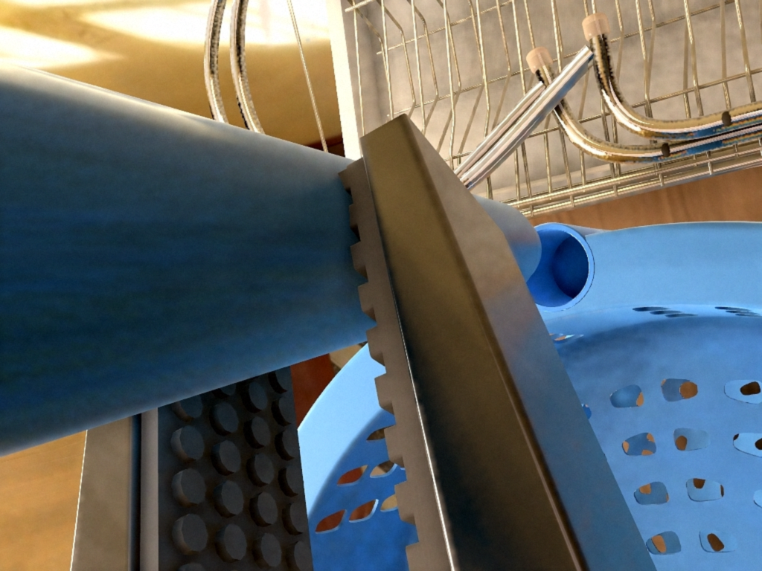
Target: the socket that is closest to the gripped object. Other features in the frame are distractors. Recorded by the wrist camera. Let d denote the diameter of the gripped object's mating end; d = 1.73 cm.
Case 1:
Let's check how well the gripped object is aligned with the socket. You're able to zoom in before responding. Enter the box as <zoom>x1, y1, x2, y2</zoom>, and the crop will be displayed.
<zoom>460, 170, 630, 340</zoom>
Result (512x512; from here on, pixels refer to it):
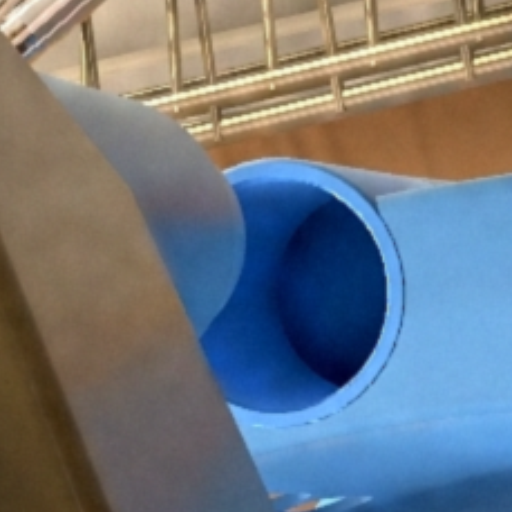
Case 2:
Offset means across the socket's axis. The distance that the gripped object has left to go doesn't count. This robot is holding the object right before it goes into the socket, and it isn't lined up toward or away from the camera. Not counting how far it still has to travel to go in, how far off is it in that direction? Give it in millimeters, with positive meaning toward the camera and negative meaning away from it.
-5 mm
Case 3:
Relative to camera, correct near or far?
Near
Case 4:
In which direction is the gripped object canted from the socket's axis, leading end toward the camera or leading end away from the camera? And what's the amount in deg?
away, 13 degrees
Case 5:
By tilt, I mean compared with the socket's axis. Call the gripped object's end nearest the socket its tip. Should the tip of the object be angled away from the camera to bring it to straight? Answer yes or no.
no
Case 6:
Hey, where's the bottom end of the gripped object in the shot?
(137, 241)
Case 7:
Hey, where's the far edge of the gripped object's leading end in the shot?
(31, 242)
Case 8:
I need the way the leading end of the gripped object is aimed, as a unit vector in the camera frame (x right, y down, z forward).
[0.36, -0.05, 0.93]
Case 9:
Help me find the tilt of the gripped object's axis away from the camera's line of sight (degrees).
11 degrees
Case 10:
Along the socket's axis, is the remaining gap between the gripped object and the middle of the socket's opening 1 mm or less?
no
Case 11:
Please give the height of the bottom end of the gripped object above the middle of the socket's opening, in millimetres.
17 mm
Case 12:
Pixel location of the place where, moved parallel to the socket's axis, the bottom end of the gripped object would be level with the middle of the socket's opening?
(217, 243)
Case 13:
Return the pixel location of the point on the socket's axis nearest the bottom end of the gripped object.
(195, 297)
